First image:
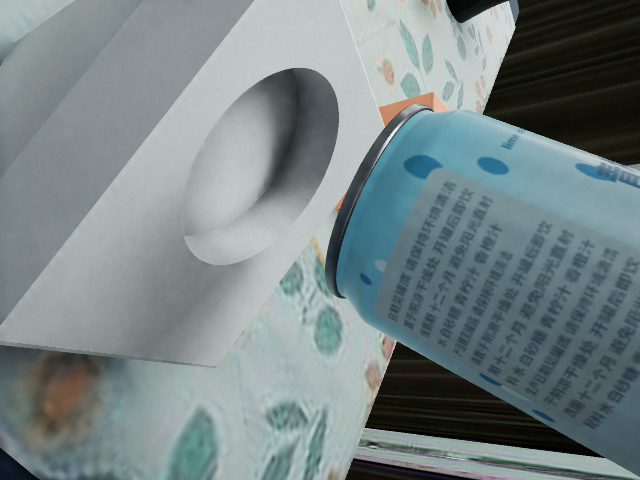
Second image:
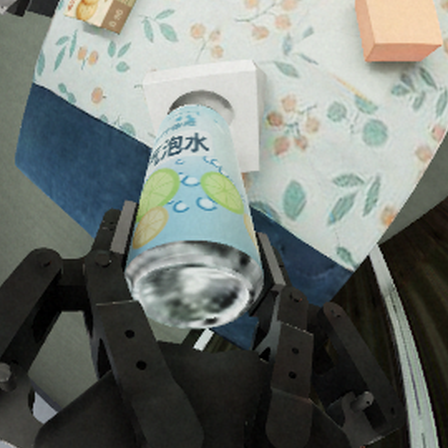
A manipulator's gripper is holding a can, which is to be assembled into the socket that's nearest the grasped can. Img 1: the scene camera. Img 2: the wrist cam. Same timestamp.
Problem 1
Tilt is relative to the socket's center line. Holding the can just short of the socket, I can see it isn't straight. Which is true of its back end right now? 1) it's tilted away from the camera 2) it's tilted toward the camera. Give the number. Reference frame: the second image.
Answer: 2

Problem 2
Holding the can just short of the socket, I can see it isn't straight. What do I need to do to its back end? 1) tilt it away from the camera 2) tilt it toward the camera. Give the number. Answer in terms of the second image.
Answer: 1
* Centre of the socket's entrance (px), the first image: (269, 174)

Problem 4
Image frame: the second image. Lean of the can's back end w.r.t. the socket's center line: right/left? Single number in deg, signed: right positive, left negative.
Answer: 0.9
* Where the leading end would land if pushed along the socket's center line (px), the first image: (282, 142)
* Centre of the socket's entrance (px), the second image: (201, 121)
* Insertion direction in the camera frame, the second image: [-0.02, -0.69, 0.72]

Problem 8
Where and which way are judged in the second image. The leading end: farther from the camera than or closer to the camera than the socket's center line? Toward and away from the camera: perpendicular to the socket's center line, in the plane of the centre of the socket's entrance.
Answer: Closer
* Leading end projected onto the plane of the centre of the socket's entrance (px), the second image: (195, 113)
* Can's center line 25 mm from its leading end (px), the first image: (474, 246)
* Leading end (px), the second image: (194, 134)
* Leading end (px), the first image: (380, 203)
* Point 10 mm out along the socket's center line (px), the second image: (201, 127)

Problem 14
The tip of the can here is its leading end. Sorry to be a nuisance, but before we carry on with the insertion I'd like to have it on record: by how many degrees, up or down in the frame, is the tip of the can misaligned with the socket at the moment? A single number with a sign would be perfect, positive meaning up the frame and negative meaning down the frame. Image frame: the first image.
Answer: -7.1°

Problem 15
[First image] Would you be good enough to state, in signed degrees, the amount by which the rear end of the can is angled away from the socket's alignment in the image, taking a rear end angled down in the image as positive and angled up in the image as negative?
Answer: -7.1°
